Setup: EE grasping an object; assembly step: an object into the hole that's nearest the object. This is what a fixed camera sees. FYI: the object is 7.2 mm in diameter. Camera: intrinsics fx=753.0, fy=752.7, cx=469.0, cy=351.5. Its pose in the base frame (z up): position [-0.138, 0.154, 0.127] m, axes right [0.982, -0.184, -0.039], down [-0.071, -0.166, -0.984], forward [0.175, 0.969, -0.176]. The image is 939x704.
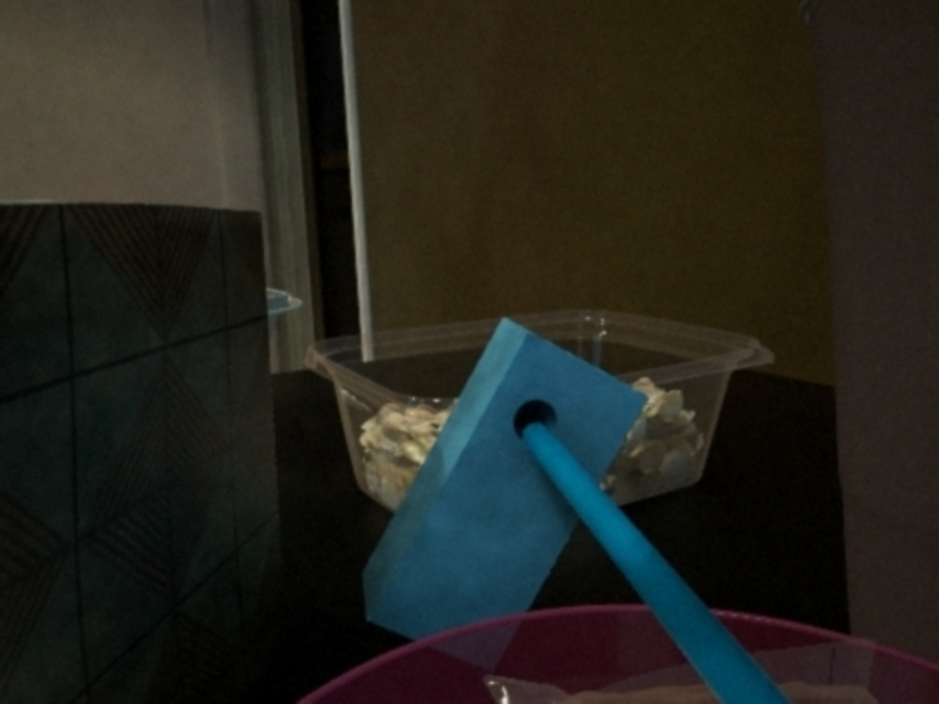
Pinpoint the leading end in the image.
(534, 434)
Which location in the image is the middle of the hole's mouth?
(535, 421)
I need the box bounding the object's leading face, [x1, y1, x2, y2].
[521, 421, 547, 446]
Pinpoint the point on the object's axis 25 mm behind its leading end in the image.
(562, 468)
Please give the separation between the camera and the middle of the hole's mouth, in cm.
20.5 cm
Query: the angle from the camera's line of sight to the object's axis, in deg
24
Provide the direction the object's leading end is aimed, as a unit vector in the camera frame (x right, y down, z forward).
[-0.18, -0.22, 0.96]
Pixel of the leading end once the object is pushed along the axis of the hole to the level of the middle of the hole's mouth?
(532, 432)
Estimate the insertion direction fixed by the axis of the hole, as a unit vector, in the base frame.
[0.00, 1.00, 0.00]
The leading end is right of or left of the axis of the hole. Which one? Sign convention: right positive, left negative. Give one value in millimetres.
-0.6
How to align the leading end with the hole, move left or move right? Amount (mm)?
0.6 mm right
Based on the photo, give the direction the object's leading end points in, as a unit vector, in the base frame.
[0.00, 1.00, 0.05]
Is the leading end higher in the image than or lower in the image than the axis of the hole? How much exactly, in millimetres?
3.0 mm lower
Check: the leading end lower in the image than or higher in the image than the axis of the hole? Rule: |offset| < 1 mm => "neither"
lower
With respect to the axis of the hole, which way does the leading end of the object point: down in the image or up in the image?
up
